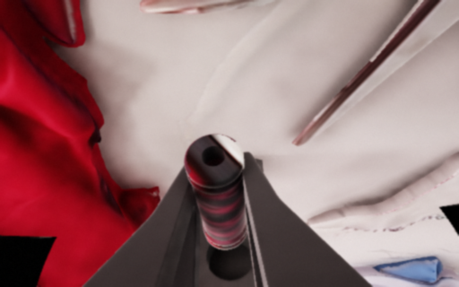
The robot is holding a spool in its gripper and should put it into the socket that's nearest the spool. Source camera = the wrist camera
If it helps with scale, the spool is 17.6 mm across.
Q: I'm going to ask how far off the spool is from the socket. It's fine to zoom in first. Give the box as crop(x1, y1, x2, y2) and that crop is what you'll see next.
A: crop(120, 77, 330, 287)
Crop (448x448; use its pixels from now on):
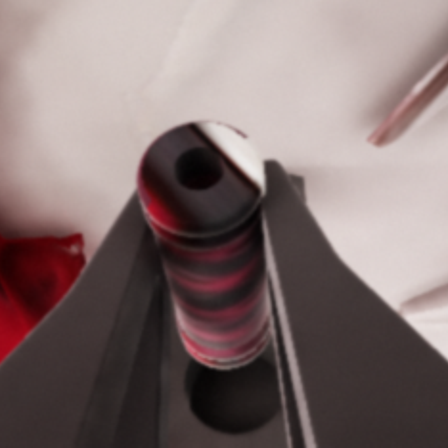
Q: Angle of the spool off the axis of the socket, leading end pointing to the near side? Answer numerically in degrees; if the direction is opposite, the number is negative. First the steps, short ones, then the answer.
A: Leading end at [226, 325]
50 mm back along its center line: [201, 184]
If it were straight, that would be at [198, 176]
The difference has a component of 8.4 px to the near side
At about 5.87 px/mm, that's 8.4 / 5.87 = 1.4 mm
Its rear end leans asin(1.4 / 50) = 2° that way, so its leading end points to the far side
Answer: -2
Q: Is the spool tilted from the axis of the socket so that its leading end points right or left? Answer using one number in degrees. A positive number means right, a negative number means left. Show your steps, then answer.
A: Leading end at [226, 325]
50 mm back along its center line: [201, 184]
If it were straight, that would be at [198, 176]
The difference has a component of 1.6 px right
At about 7.13 px/mm, that's 1.6 / 7.13 = 0.2 mm
Its rear end leans asin(0.2 / 50) = 0° that way
Answer: 0
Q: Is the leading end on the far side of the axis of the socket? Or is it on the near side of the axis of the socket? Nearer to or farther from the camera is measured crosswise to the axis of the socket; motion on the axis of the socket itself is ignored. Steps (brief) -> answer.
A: Leading end at [226, 325], socket at [235, 381]
Gap along the axis ≈ 14.9 mm
Pushed straight in, it lands at [231, 355]
Its miss has a component of 26.2 px to the far side
Scale that way ≈ 4.77 px/mm
Offset = 26.2 / 4.77 = 5.5 mm
Answer: far side
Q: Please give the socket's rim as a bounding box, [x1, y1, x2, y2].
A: [184, 332, 287, 433]
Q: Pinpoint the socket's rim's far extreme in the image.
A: [226, 333]
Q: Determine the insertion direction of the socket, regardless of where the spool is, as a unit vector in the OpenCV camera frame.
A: [0.07, 0.60, 0.80]
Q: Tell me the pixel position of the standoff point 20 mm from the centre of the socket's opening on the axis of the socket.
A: [228, 341]
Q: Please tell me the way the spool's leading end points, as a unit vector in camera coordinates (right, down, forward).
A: [0.06, 0.57, 0.82]
